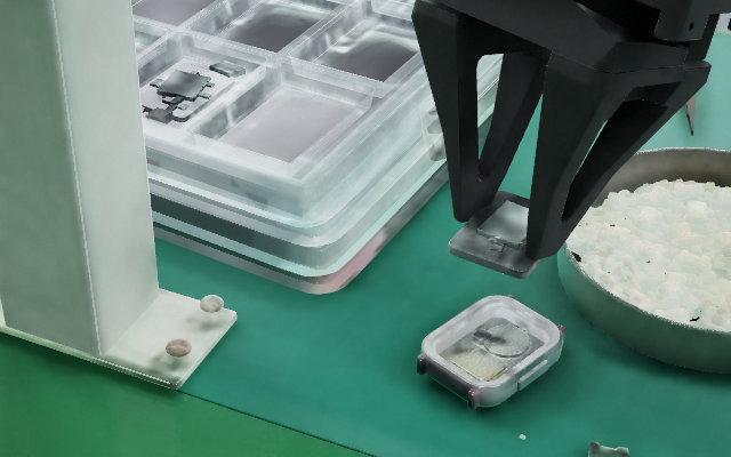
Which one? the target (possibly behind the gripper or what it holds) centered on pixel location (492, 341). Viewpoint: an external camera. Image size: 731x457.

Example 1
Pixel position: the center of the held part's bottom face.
[510, 236]
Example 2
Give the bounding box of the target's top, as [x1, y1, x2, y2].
[431, 302, 553, 384]
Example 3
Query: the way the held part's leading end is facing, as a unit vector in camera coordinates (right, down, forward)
[0.00, 0.80, 0.60]
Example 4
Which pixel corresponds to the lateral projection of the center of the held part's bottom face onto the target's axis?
[498, 266]
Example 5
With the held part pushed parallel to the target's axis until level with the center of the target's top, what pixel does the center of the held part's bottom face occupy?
[503, 311]
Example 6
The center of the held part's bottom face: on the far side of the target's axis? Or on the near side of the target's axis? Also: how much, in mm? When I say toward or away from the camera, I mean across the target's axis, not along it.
far side, 16.9 mm
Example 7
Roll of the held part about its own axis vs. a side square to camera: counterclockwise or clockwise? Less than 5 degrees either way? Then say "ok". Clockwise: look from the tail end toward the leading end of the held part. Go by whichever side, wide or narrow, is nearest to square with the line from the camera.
clockwise
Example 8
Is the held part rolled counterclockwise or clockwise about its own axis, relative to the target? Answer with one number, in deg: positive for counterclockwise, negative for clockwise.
14
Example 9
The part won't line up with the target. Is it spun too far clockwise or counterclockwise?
It's spun 14° too far counterclockwise.
